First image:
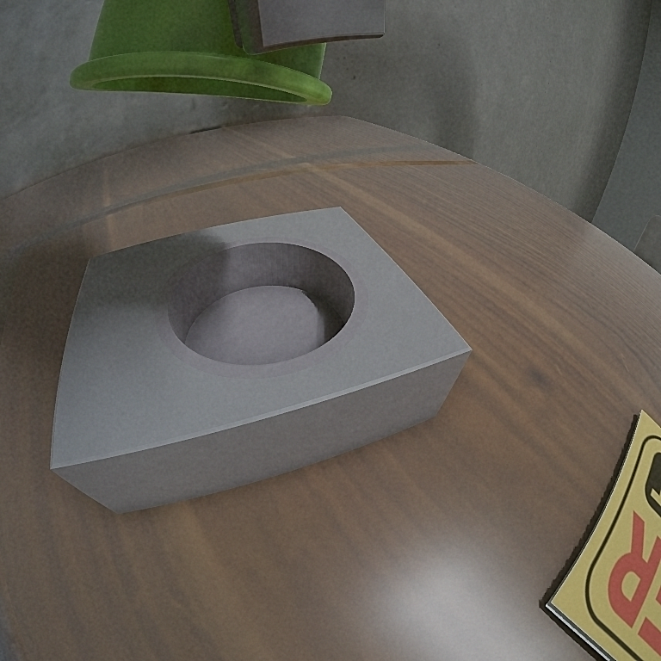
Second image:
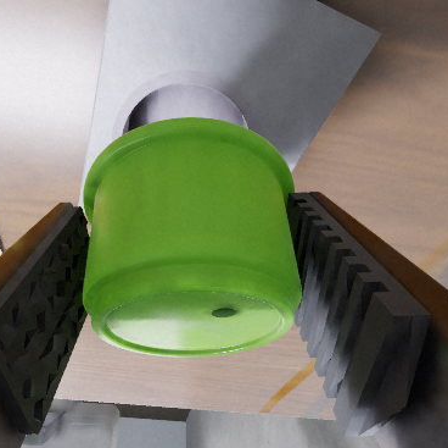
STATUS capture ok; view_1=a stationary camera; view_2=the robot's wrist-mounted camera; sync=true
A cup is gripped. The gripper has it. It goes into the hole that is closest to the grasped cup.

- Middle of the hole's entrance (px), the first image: (259, 290)
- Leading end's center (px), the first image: (200, 88)
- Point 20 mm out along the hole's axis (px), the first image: (254, 227)
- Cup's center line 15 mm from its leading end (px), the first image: (215, 18)
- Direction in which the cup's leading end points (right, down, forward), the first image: [-0.22, 0.81, 0.55]
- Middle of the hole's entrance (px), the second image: (185, 154)
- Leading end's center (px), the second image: (188, 208)
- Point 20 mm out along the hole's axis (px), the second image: (185, 177)
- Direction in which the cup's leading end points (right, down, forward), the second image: [-0.01, -0.82, 0.57]
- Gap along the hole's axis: 54.7 mm
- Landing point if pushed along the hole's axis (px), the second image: (188, 130)
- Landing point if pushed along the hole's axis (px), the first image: (227, 303)

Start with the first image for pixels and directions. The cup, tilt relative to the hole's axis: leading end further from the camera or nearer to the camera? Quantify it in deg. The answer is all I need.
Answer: Nearer, 8°

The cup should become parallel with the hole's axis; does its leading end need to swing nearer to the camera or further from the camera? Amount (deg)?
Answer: Further, 8°

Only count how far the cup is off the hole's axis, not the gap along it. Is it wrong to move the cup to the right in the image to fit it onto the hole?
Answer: No

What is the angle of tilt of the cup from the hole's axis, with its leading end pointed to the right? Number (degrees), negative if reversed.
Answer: -12

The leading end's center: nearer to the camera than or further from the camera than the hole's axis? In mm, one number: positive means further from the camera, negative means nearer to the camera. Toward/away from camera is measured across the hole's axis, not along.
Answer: -3.2

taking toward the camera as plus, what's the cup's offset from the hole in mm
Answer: +3.2 mm

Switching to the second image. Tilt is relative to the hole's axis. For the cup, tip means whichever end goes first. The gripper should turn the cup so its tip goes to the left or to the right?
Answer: So the tip goes to the right.

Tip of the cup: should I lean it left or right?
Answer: Right.

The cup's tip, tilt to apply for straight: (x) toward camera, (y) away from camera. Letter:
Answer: y

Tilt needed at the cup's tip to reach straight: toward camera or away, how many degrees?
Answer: Away, 15°
